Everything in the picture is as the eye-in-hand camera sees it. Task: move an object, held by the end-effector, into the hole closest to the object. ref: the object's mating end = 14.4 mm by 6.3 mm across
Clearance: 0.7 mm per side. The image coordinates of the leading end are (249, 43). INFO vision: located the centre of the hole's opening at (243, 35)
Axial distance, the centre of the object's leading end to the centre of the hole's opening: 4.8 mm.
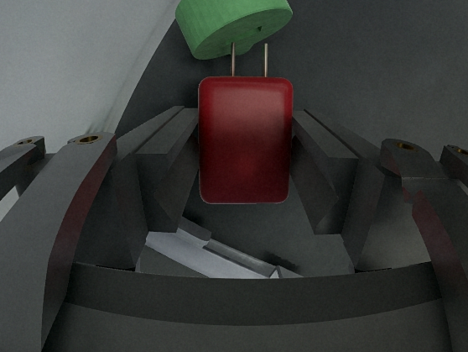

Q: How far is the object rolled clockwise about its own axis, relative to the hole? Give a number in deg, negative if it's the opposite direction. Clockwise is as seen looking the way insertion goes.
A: +1
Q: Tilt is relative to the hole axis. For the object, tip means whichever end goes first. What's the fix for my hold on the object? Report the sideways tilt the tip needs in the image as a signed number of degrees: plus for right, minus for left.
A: -25°
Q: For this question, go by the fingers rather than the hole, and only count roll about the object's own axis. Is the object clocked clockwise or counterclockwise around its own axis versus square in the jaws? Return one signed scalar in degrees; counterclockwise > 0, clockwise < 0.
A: -3
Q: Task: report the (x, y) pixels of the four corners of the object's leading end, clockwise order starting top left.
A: (231, 41), (267, 42), (265, 46), (230, 45)
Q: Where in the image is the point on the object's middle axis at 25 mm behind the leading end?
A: (248, 104)
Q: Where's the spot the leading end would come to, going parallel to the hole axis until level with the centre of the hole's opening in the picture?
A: (244, 33)
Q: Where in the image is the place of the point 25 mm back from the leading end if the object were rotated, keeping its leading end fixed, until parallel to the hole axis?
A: (274, 99)
